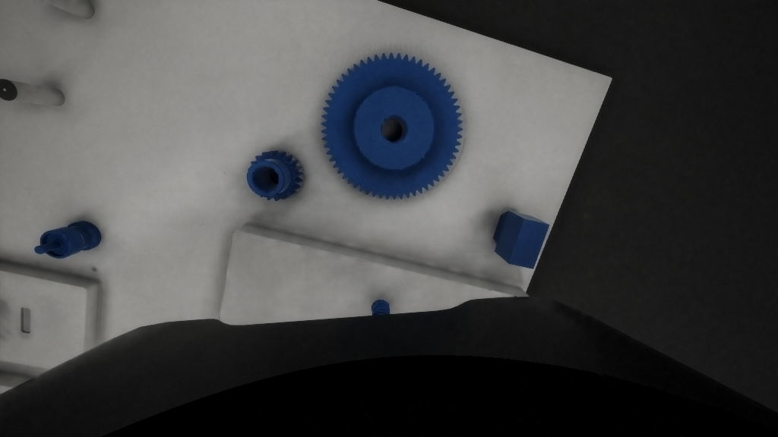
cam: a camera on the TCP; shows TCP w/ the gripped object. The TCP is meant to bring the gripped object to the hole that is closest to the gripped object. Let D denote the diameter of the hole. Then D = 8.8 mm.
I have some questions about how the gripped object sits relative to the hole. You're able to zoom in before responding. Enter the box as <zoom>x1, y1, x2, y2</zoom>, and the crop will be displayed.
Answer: <zoom>330, 230, 430, 330</zoom>
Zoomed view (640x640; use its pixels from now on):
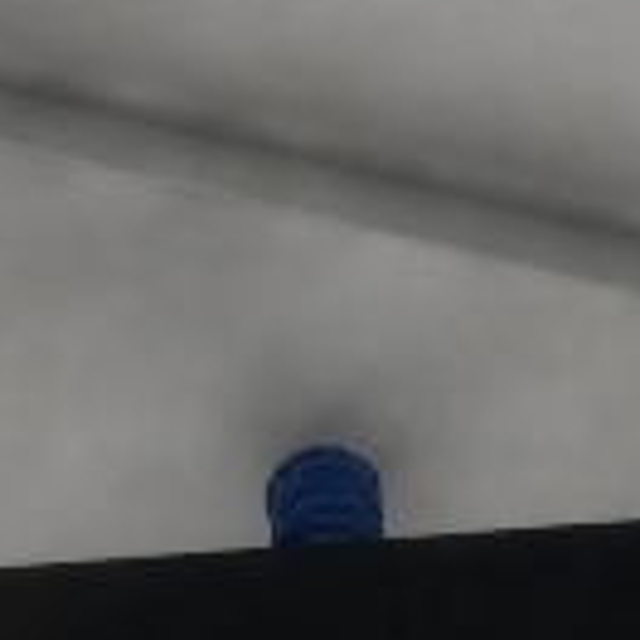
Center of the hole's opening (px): [323, 500]
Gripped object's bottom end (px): [326, 490]
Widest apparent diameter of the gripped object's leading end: 108 px
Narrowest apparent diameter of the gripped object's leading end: 95 px
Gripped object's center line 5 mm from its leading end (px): [327, 527]
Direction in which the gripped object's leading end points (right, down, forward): [-0.04, -0.25, 0.97]
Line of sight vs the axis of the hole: 30°
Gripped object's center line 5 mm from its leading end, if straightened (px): [327, 526]
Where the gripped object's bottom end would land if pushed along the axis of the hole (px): [325, 469]
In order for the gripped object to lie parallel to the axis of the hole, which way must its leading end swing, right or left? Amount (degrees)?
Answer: 0°
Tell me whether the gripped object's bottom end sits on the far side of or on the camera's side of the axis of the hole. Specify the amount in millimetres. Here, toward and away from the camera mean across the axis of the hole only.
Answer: Camera's side, 2.6 mm
